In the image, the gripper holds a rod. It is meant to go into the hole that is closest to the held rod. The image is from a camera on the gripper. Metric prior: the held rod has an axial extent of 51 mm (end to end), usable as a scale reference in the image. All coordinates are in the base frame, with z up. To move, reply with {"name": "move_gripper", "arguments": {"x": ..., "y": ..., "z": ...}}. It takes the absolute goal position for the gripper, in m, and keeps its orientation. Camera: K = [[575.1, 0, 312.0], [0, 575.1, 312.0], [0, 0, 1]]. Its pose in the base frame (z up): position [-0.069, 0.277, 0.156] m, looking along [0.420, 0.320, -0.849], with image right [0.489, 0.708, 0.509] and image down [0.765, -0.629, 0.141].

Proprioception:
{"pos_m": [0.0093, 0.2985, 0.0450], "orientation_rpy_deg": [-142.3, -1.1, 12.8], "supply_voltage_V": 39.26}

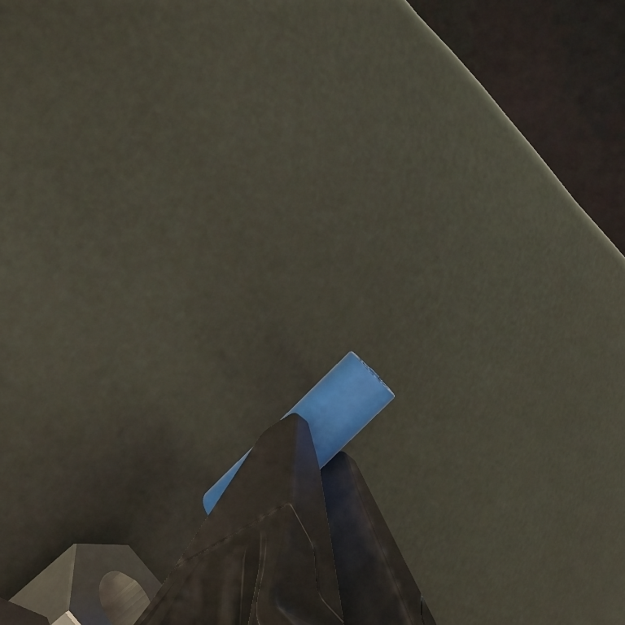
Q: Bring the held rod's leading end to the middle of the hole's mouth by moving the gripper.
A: {"name": "move_gripper", "arguments": {"x": 0.0083, "y": 0.2718, "z": 0.0440}}
